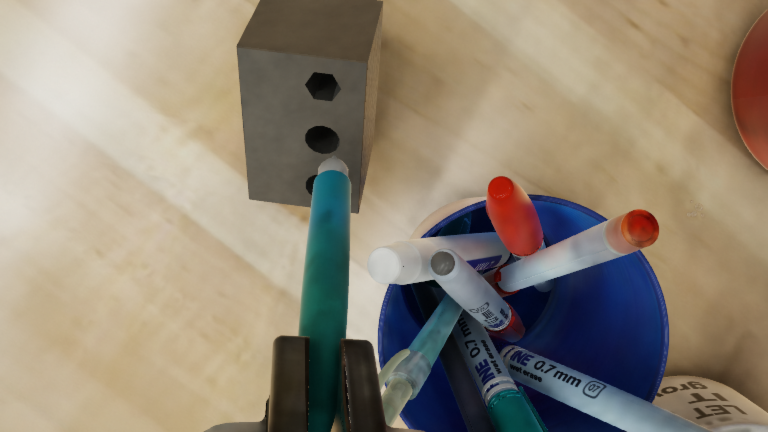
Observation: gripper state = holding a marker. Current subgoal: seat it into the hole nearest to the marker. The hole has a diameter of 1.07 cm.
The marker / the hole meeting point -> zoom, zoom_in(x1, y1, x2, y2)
zoom_in(270, 90, 420, 240)
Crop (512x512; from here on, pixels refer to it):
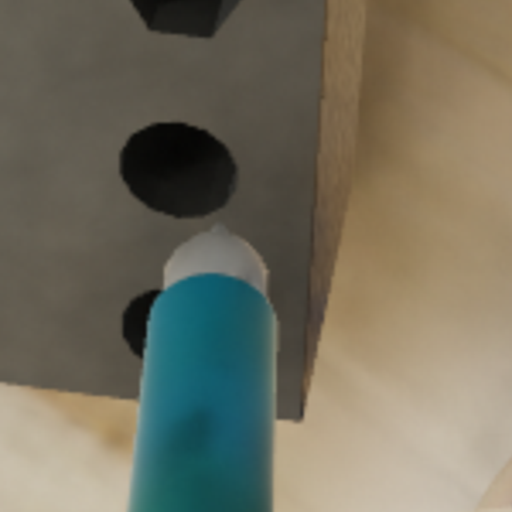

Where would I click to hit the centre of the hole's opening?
(178, 170)

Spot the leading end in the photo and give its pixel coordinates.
(219, 227)

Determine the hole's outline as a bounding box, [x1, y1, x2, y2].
[120, 121, 237, 218]

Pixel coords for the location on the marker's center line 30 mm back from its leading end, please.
(205, 438)

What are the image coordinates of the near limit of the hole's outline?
(191, 124)

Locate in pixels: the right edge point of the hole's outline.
(237, 187)

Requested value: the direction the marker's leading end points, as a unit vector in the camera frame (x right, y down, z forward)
[-0.02, -0.61, 0.79]

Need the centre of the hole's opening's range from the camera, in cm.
21.9 cm

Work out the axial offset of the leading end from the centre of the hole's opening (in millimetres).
5 mm

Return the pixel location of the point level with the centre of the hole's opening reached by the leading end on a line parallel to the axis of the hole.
(229, 191)

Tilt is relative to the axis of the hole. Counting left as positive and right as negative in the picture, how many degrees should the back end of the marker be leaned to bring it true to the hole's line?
5.9°

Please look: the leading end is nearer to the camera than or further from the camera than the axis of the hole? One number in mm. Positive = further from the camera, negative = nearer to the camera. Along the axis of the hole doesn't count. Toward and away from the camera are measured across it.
+1

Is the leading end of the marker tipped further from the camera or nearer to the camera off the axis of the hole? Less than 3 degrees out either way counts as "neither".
further

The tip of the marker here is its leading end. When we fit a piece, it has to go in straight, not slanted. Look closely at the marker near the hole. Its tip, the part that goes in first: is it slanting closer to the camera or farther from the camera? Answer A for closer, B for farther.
B

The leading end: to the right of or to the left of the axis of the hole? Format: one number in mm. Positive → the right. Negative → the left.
+5

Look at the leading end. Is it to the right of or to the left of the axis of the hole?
right

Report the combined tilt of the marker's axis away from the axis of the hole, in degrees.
9.5 degrees
